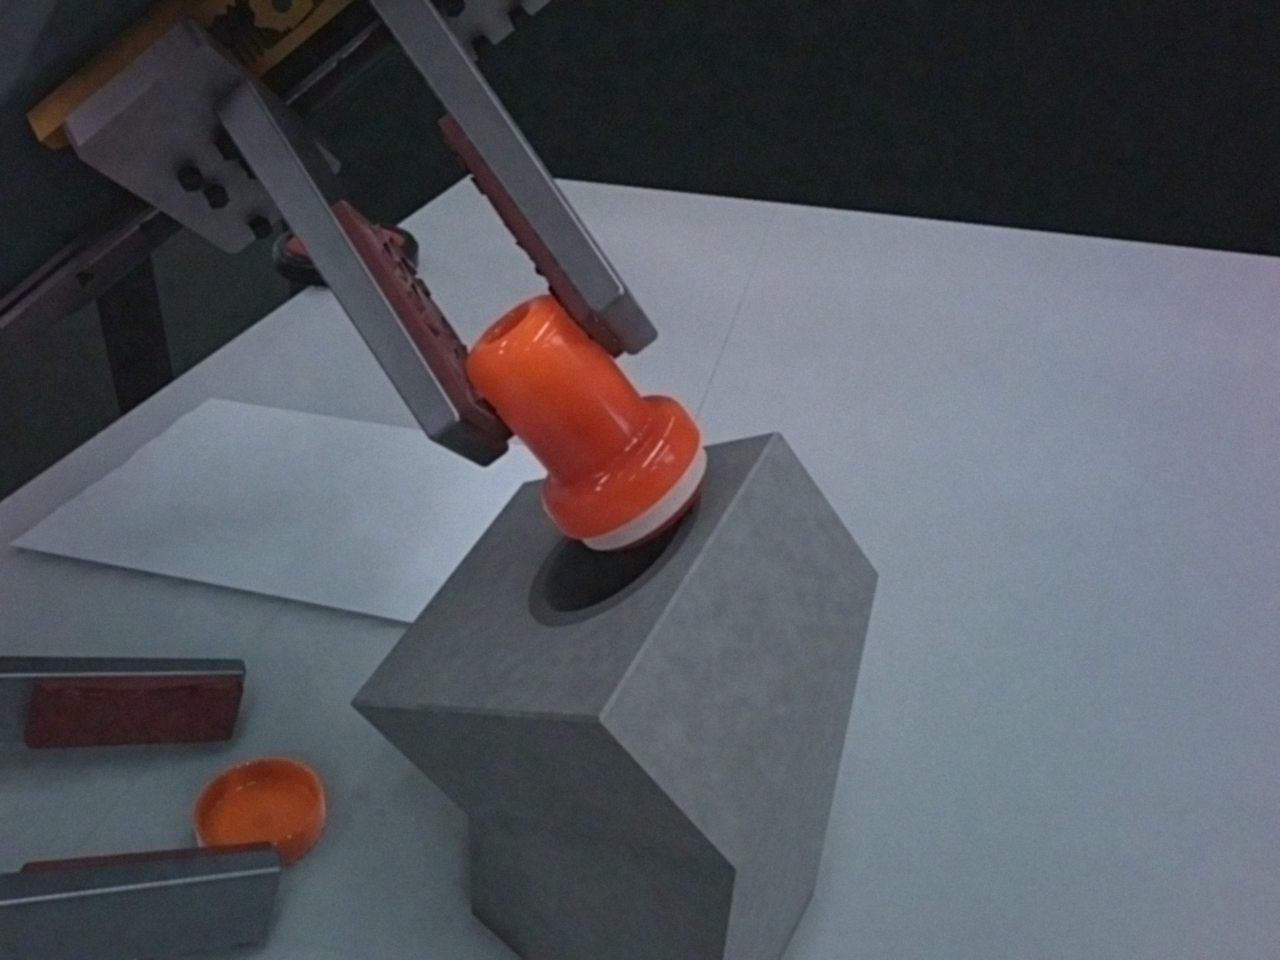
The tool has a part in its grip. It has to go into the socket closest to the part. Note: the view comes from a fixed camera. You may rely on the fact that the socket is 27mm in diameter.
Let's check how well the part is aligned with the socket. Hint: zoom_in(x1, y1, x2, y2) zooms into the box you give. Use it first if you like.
zoom_in(440, 280, 920, 760)
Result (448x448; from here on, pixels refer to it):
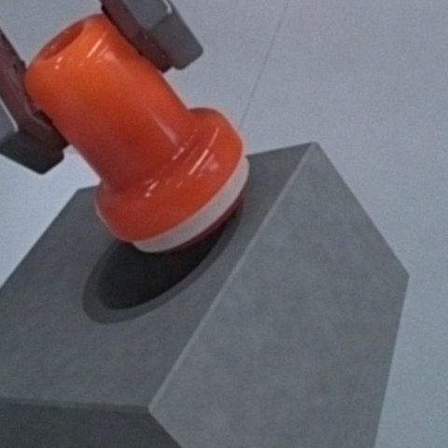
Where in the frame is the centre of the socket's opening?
[160, 249]
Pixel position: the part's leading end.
[196, 208]
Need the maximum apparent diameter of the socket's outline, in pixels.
162 px
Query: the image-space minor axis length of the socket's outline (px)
70 px
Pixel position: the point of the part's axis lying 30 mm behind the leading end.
[83, 69]
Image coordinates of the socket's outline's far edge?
[141, 222]
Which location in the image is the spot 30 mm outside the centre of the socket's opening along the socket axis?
[49, 114]
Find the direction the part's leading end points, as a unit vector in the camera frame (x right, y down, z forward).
[0.57, 0.71, 0.41]
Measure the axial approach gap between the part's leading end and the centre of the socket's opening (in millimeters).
3.0 mm
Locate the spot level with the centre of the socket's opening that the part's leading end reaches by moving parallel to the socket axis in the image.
[206, 221]
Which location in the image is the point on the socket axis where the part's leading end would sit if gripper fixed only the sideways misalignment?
[150, 236]
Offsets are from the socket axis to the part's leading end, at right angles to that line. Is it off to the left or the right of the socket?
right
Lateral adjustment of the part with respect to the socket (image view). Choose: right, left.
Left
